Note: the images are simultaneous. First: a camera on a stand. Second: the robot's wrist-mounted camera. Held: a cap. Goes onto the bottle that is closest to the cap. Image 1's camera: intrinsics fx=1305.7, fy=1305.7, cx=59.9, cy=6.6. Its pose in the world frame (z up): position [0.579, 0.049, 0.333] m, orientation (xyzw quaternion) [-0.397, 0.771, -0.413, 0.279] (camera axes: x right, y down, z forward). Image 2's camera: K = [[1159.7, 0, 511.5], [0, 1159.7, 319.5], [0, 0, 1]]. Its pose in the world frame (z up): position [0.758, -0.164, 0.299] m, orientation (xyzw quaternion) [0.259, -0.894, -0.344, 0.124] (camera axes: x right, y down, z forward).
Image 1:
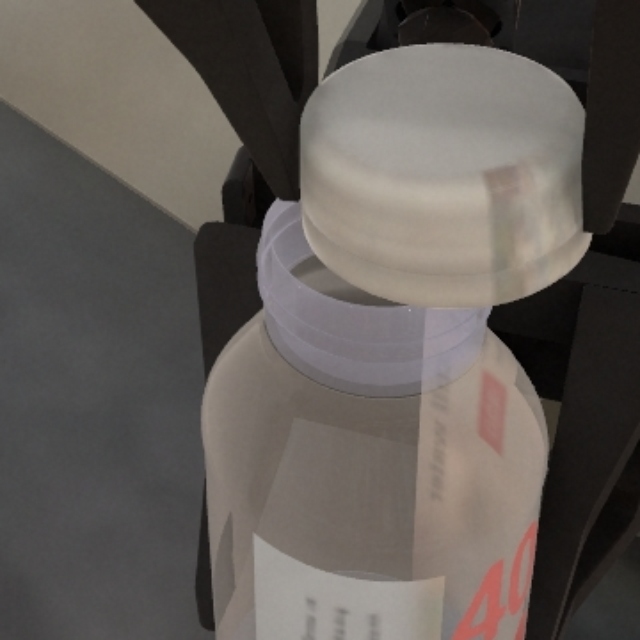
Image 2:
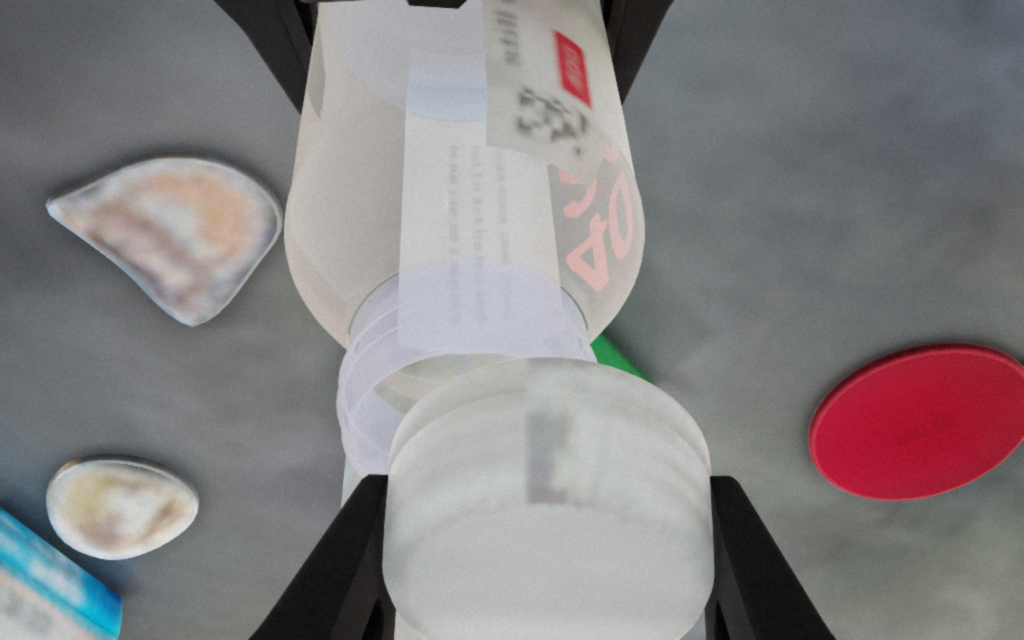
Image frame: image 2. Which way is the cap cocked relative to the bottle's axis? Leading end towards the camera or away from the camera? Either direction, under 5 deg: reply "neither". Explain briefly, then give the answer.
If it were straight, the cap would be seen about 50° from end-on
It's seen about 49° from end-on
Its tail end leans 50 - 49 = 1° towards the camera, so its leading end points away from the camera
Final answer: neither
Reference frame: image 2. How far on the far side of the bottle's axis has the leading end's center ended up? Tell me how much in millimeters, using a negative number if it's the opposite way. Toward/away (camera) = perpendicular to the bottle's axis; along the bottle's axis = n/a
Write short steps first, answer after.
Image 2: leading end at (549, 465), bottle at (471, 439)
Image 1: leading end at (443, 220), bottle at (374, 231)
Let g be the gap along the axis, d the offset away from image 2's camera, and s the offset to the right in image 2
s ≈ 10.2 mm
In image 2 it looks 3.7 mm out along the axis: 0.75 g + 0.66 d - 0.03 s = 3.7
In image 1 it looks 2.4 mm out along the axis: 0.76 g - 0.64 d - 0.11 s = 2.4
Solving: g = 5.0 mm, d = 0.4 mm
Final answer: 0.4
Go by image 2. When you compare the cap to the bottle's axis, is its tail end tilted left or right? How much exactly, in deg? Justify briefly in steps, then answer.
Leading end at (549, 465)
20 mm back along its center line: (546, 593)
If it were straight, that would be at (560, 594)
The difference has a component of 13.5 px left
At about 8.37 px/mm, that's 13.5 / 8.37 = 1.6 mm
Its tail end leans asin(1.6 / 20) = 5° that way, so its leading end points right
Final answer: Left, 5 deg
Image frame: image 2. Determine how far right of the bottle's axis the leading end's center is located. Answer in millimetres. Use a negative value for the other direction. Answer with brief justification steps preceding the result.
Leading end at (549, 465), bottle at (471, 439)
Gap along the axis ≈ 5.0 mm
Pushed straight on, it lands at (546, 437)
Its miss has a component of 75.8 px right
Scale that way ≈ 7.4 px/mm
Offset = 75.8 / 7.4 = 10.2 mm
Final answer: 10.2
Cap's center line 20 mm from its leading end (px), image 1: (438, 108)
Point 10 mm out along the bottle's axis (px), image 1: (376, 181)
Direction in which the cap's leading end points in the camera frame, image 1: [0.17, 0.87, 0.46]
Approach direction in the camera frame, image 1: [0.10, 0.86, 0.50]
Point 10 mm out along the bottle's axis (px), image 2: (472, 498)
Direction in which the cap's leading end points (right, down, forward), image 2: [0.04, -0.67, 0.74]
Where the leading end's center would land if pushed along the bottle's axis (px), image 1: (442, 245)
